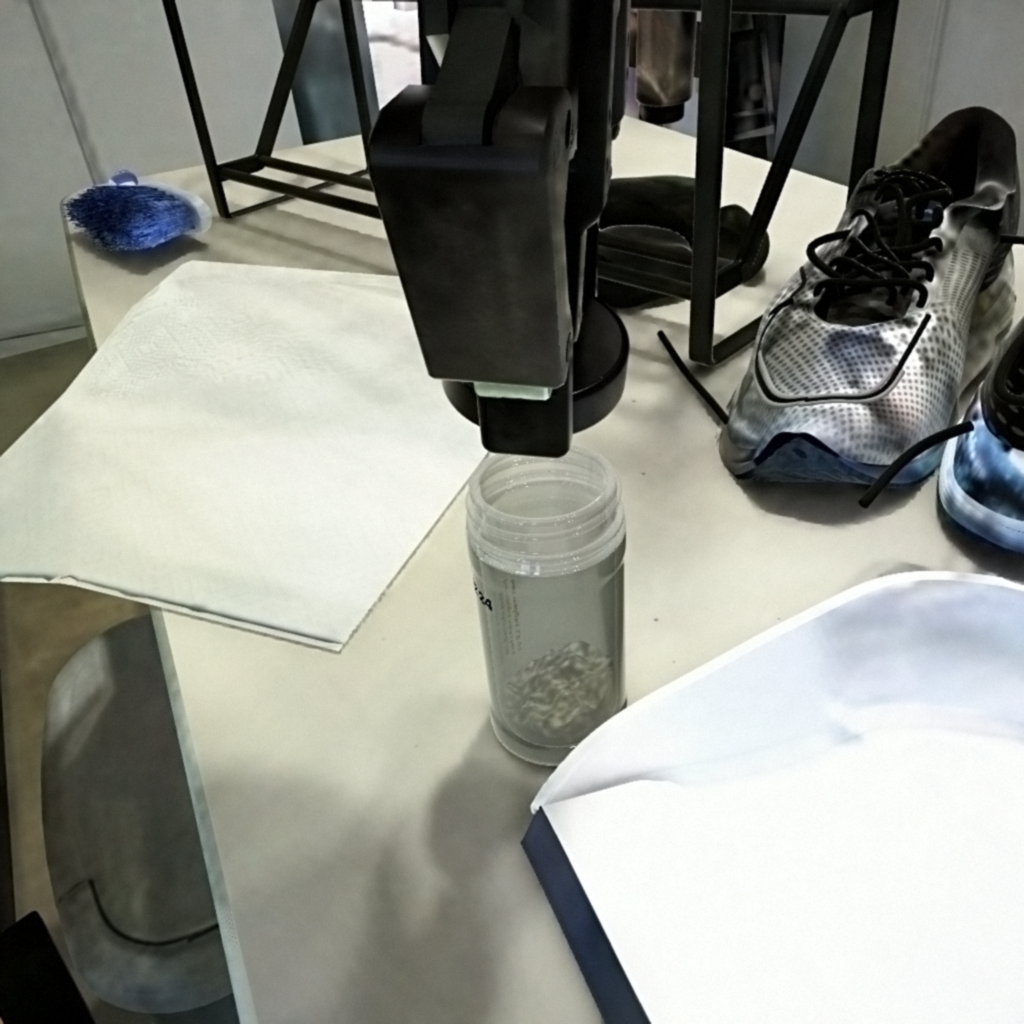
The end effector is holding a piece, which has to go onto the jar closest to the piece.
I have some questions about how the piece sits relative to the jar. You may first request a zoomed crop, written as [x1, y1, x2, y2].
[420, 160, 760, 500]
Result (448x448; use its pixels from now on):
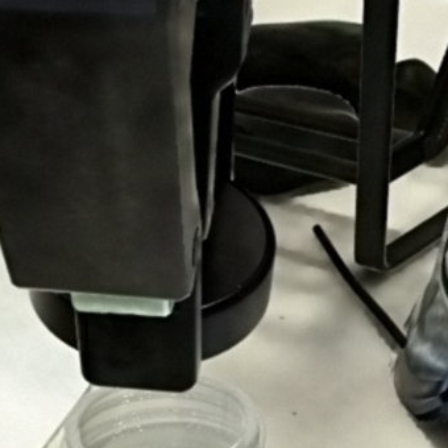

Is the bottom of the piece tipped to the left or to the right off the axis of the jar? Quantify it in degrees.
left, 5°

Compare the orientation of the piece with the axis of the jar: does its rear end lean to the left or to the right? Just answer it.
right

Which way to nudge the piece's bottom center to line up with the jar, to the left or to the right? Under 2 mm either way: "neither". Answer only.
neither

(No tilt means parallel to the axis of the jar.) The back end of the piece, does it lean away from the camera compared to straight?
No

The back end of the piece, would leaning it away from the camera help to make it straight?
Yes

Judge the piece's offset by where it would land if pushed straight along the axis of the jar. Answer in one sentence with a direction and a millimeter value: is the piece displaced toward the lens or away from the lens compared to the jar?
It is displaced 4 mm away from the lens.

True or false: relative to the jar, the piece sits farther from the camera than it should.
True

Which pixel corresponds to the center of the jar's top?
(160, 419)

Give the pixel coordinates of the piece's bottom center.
(148, 282)

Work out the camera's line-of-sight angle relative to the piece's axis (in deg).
48°

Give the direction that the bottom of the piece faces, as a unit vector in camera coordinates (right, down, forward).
[-0.02, 0.64, 0.77]

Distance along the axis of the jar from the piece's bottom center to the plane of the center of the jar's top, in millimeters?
32 mm

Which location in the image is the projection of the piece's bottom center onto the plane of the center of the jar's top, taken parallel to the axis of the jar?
(158, 410)
